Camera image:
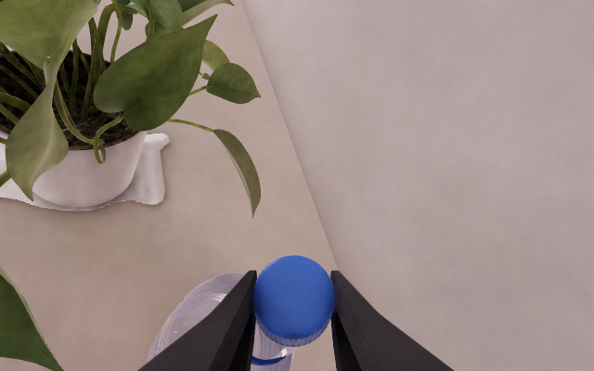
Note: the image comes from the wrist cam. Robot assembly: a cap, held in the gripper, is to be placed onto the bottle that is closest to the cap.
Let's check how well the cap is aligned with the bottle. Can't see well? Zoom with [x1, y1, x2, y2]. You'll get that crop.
[230, 181, 420, 371]
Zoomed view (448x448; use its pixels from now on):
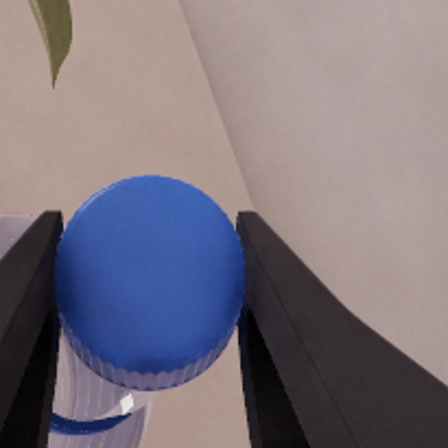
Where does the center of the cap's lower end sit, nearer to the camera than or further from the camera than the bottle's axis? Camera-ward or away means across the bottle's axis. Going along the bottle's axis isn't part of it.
Further
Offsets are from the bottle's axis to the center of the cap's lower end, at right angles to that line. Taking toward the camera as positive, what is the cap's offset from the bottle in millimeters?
-4 mm
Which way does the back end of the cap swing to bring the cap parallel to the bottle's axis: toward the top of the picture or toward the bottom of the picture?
Down
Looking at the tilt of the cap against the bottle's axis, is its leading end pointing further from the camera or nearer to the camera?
Further
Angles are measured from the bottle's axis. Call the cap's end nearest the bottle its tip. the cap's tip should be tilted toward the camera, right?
yes
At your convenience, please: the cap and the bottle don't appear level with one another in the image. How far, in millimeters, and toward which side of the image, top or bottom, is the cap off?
Toward the top, 3 mm
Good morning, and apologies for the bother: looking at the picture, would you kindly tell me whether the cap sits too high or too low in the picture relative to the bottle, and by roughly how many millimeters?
Too high, by 3 mm
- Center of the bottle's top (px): (112, 325)
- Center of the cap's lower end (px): (148, 287)
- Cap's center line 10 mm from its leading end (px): (150, 269)
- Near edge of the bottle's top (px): (41, 357)
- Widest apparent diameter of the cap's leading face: 193 px
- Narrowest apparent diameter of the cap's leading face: 183 px
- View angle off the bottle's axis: 26 degrees
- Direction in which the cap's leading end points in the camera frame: [-0.03, 0.60, 0.80]
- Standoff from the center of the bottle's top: 9 mm
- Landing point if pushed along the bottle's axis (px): (125, 297)
